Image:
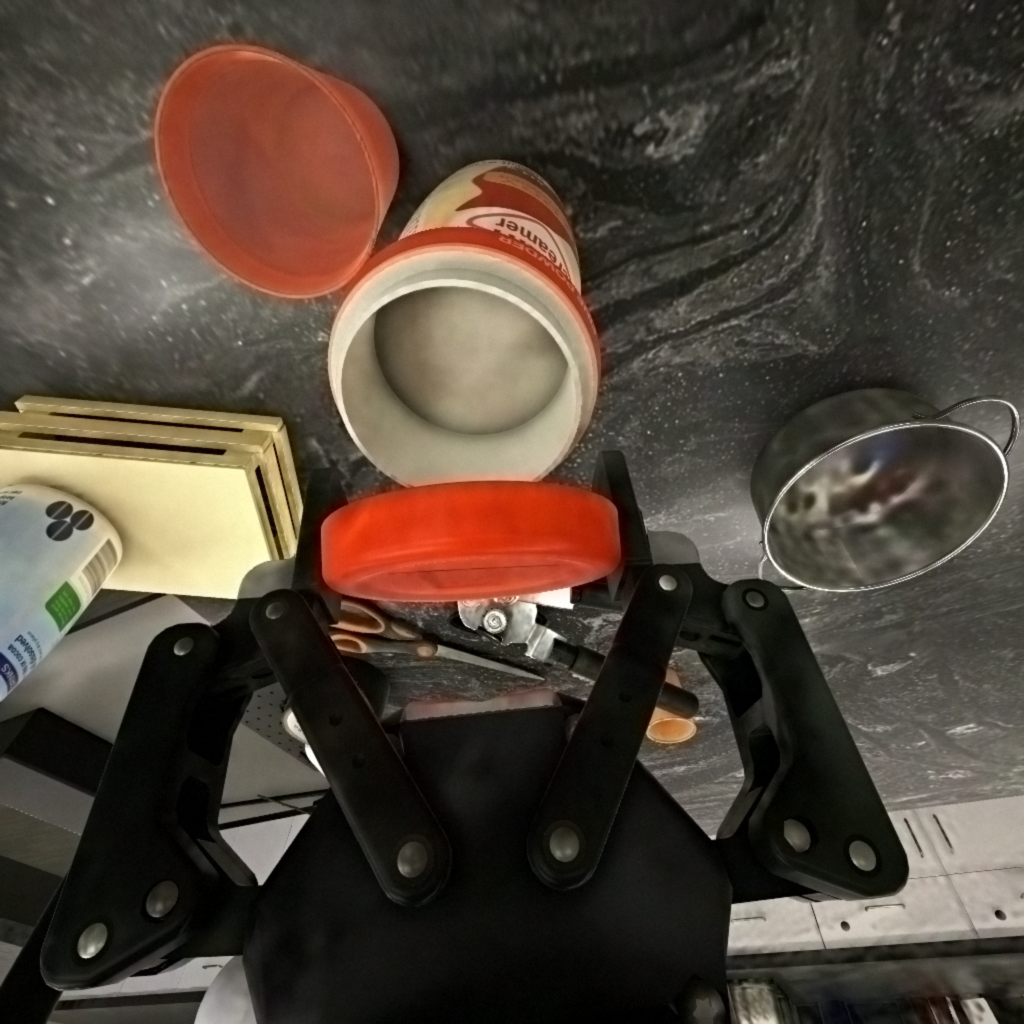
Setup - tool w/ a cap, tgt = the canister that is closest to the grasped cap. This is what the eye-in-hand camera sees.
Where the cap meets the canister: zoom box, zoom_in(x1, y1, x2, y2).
zoom_in(140, 120, 750, 730)
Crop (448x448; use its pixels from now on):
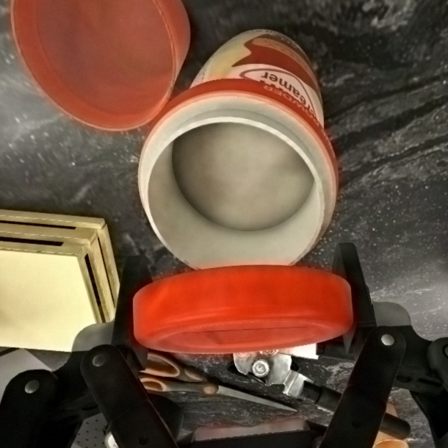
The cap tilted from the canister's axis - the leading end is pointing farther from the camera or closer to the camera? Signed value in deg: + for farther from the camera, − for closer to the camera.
-33
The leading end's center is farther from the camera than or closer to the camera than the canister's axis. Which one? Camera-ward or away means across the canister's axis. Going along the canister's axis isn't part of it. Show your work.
Leading end at [244, 299], canister at [234, 210]
Gap along the axis ≈ 21.7 mm
Pushed straight on, it lands at [249, 263]
Its miss has a component of 48.6 px farther from the camera
Scale that way ≈ 2.24 px/mm
Offset = 48.6 / 2.24 = 21.7 mm
=> Farther
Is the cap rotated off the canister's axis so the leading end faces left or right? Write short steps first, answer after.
Leading end at [244, 299]
10 mm back along its center line: [246, 328]
If it were straight, that would be at [241, 319]
The difference has a component of 6.4 px right
At about 2.95 px/mm, that's 6.4 / 2.95 = 2.2 mm
Its rear end leans asin(2.2 / 10) = 13° that way, so its leading end points left
=> Left
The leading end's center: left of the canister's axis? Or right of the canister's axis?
Right
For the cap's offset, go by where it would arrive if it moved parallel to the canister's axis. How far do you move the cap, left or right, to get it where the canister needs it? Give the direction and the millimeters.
9.2 mm left
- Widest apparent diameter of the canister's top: 184 px
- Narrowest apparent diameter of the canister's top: 159 px
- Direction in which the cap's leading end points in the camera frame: [-0.07, -0.96, 0.27]
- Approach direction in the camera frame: [0.04, -0.64, 0.77]
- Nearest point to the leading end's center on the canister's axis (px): [226, 244]
